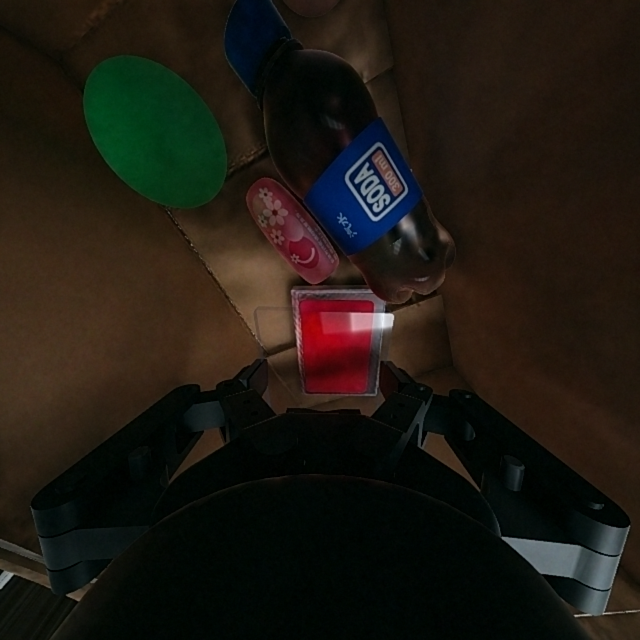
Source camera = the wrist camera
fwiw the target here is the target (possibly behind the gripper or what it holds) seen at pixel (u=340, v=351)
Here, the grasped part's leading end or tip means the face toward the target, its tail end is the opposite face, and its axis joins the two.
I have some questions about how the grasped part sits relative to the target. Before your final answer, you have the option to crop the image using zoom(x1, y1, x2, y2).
zoom(190, 190, 480, 480)
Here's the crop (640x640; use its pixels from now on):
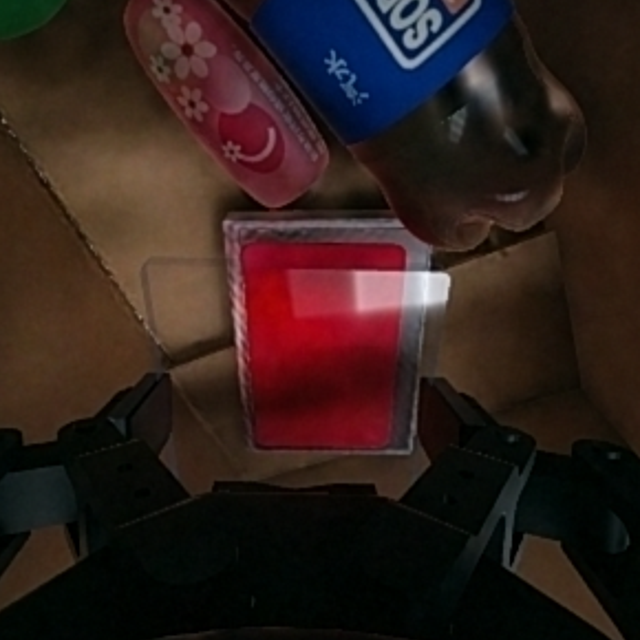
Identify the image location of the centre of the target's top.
(331, 356)
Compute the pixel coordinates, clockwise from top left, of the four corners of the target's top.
(232, 230), (438, 227), (407, 452), (252, 452)
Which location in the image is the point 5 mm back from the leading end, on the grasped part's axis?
(296, 444)
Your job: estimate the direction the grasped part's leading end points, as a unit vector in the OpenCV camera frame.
[0.02, -0.46, 0.89]
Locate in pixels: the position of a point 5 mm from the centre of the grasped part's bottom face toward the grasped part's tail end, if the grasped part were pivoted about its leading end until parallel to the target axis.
(296, 444)
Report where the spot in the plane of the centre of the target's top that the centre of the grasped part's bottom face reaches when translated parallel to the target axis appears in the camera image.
(297, 343)
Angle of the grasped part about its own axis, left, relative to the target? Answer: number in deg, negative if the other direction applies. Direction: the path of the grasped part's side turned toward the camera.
-2
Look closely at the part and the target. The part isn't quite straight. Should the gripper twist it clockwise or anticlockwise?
anticlockwise
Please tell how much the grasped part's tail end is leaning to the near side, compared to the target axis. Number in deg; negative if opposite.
0
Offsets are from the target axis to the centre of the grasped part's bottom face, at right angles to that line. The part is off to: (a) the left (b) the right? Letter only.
a
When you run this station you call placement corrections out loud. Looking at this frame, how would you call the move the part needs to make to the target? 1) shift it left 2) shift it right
2
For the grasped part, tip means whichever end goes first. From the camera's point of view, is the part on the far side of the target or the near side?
The near side
